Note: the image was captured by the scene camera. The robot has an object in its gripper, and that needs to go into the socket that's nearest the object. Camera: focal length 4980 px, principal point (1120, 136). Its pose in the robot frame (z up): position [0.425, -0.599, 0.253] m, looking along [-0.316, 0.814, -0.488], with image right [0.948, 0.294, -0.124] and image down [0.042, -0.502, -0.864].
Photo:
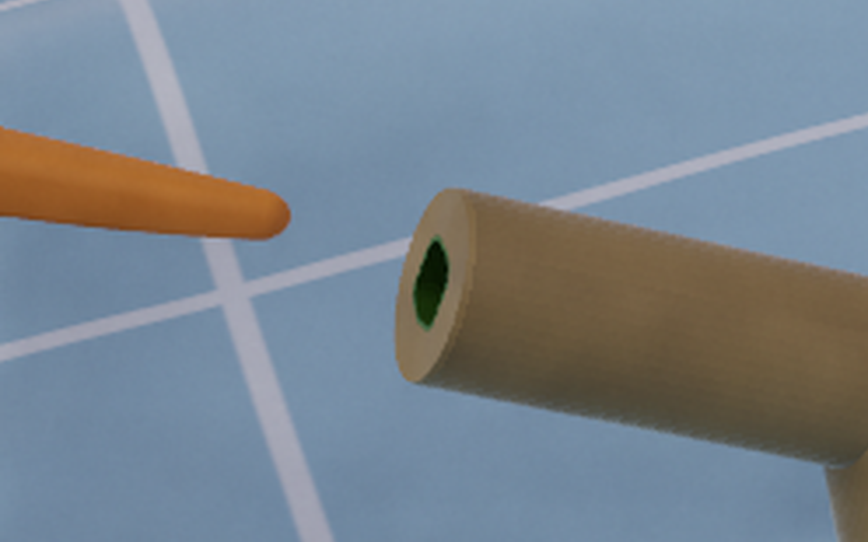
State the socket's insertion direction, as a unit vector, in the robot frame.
[0.70, 0.51, -0.50]
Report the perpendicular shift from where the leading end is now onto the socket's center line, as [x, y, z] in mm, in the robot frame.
[-0.4, -1.6, -2.2]
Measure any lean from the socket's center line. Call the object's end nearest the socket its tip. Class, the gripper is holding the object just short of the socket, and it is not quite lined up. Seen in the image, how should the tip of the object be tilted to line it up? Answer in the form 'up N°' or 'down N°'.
down 2°
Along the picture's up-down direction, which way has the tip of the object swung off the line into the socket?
Upward
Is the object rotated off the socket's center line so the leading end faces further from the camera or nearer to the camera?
Nearer
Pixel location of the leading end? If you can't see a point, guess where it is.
(290, 220)
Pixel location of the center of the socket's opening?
(430, 284)
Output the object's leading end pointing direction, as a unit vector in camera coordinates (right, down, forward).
[0.95, 0.18, 0.25]
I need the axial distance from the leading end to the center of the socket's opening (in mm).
12.4 mm
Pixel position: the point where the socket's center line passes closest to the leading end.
(283, 254)
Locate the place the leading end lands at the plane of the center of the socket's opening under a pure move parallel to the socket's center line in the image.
(438, 251)
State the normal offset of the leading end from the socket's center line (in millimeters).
2.7 mm
